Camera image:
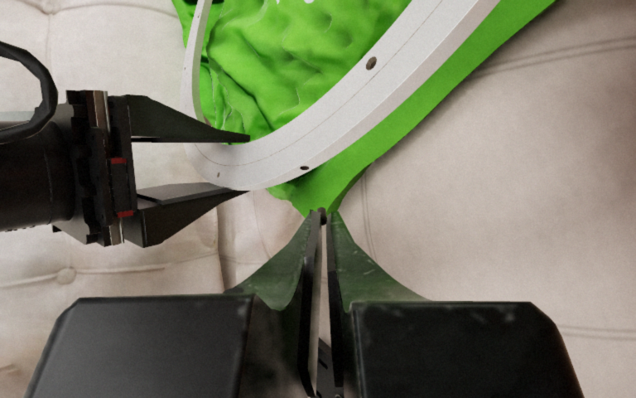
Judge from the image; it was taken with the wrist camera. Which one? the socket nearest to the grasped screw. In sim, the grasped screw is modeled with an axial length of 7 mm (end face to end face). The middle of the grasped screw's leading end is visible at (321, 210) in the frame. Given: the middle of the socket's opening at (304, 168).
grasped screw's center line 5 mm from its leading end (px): (321, 218)
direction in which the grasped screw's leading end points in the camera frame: [-0.04, -0.67, 0.74]
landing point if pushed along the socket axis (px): (320, 164)
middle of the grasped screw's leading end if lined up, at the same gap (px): (304, 213)
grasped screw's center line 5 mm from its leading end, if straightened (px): (321, 221)
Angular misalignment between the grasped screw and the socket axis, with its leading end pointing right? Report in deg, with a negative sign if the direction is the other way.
-1
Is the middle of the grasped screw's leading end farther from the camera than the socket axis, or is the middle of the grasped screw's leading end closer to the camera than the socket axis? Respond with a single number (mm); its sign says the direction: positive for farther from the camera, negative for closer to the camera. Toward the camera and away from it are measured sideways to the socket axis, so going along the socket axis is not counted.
-3.6
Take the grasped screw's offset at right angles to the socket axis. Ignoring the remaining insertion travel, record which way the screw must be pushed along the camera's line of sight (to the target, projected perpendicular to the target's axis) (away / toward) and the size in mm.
Away, 3.6 mm
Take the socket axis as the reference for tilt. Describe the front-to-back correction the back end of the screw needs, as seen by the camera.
Leaning away from the camera
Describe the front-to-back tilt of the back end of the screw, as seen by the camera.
Leaning toward the camera
